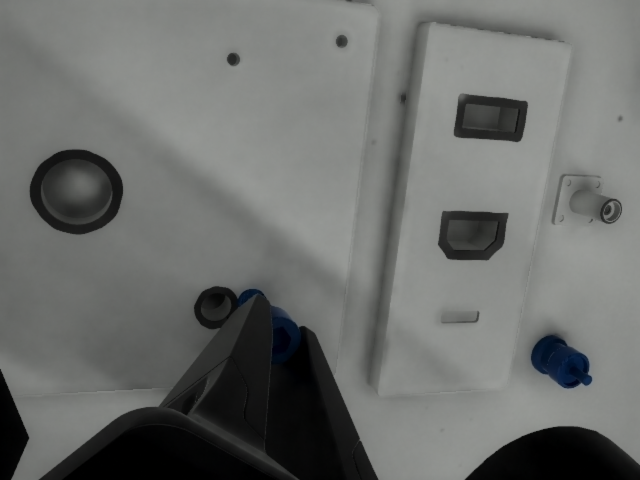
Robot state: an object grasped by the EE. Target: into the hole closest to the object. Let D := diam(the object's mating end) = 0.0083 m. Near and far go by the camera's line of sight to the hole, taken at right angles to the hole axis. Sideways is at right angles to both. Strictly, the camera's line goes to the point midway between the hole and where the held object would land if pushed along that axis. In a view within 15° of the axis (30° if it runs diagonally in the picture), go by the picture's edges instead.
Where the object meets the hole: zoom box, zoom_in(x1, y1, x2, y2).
zoom_in(170, 220, 330, 380)
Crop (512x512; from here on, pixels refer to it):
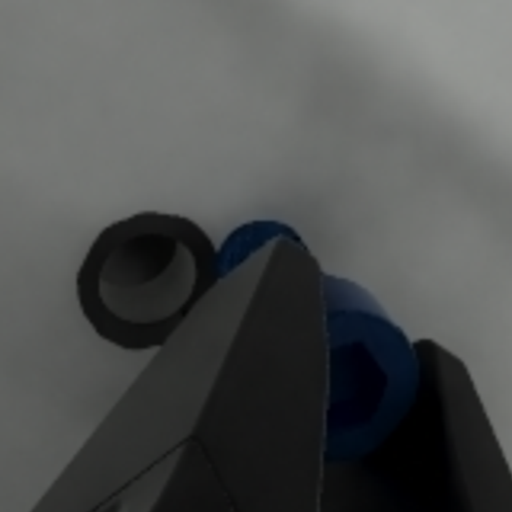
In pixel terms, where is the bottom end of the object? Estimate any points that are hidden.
(260, 260)
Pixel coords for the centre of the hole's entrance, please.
(148, 280)
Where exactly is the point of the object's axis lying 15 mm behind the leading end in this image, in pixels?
(301, 322)
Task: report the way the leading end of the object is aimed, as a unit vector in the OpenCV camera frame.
[-0.32, -0.26, 0.91]
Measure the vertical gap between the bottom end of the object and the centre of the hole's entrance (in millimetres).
0.5
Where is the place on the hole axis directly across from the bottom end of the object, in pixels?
(149, 282)
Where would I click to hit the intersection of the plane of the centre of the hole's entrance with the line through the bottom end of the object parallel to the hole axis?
(259, 258)
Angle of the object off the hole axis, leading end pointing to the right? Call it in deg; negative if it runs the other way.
0
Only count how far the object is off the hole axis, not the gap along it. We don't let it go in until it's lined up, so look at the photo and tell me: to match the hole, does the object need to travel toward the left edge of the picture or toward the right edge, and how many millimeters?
Toward the left edge, 9.5 mm
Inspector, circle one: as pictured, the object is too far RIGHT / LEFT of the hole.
Right
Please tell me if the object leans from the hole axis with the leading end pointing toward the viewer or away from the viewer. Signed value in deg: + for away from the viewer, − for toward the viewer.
0
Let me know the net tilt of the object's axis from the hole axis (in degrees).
0
